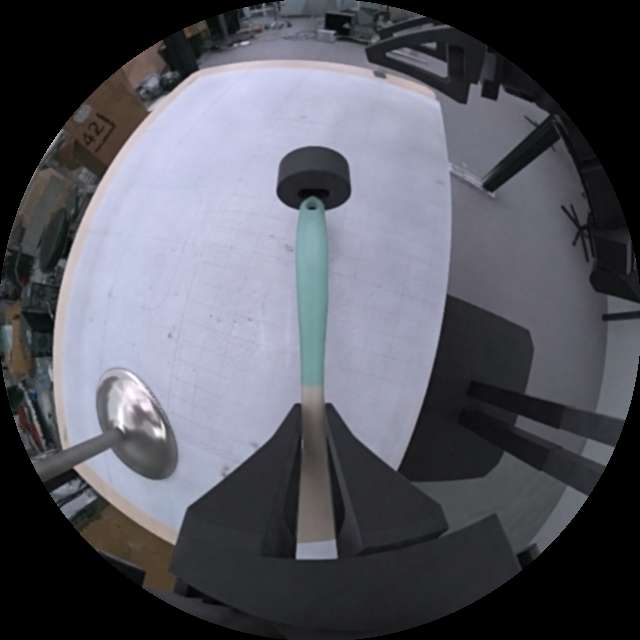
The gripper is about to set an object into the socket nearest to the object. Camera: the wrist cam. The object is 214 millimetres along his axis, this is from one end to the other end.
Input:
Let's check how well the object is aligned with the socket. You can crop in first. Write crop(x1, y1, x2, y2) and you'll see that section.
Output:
crop(250, 170, 370, 290)
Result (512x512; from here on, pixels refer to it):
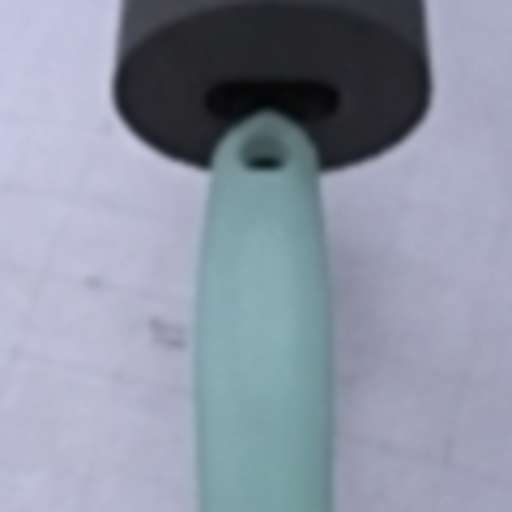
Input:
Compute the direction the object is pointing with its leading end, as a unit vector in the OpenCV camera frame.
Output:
[-0.02, -0.99, 0.17]
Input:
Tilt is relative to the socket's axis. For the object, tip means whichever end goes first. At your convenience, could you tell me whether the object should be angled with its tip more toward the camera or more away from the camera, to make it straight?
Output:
Toward
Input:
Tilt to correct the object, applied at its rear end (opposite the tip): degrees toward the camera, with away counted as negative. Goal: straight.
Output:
-6.6°
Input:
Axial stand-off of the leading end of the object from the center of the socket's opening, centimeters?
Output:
0.41 cm
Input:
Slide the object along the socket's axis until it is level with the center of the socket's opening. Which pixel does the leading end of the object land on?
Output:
(267, 102)
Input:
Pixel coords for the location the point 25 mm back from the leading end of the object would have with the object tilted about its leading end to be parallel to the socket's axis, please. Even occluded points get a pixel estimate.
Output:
(266, 273)
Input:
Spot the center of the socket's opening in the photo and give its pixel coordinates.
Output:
(272, 101)
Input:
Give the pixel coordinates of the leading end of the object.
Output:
(267, 124)
